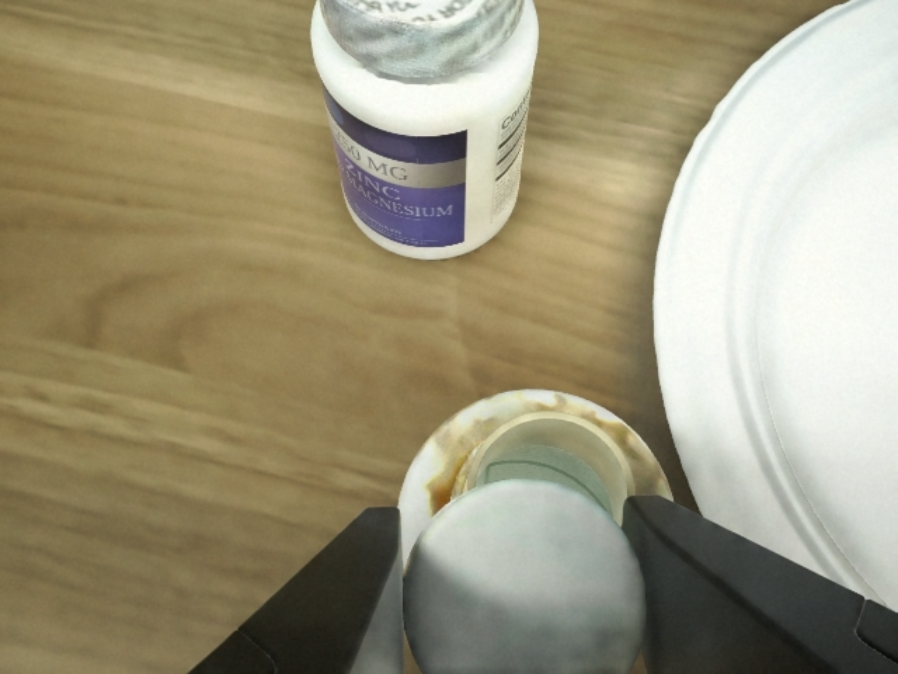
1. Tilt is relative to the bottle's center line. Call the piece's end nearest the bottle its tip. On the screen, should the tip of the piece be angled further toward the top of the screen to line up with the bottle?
No
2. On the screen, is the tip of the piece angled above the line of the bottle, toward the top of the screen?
Yes
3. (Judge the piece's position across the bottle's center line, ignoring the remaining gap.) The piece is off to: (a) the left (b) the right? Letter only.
a
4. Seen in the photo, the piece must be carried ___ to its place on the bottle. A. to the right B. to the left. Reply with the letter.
A
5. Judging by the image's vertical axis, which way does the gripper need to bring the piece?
Up
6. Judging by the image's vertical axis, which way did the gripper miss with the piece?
Down
